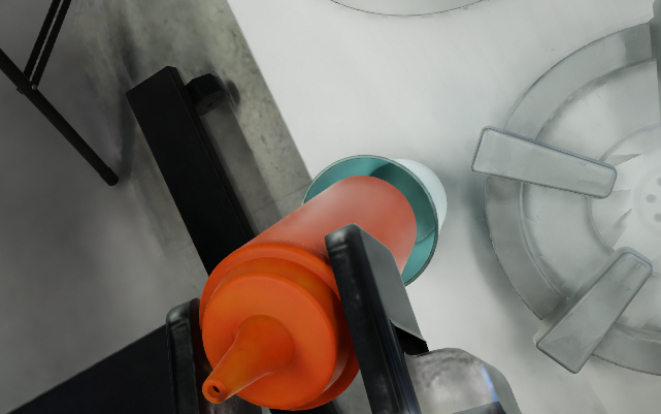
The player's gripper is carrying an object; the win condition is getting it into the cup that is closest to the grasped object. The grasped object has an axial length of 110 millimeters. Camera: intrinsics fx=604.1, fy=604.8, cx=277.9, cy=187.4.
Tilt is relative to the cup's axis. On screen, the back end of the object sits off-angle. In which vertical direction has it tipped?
Down

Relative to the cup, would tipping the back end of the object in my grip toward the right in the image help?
No
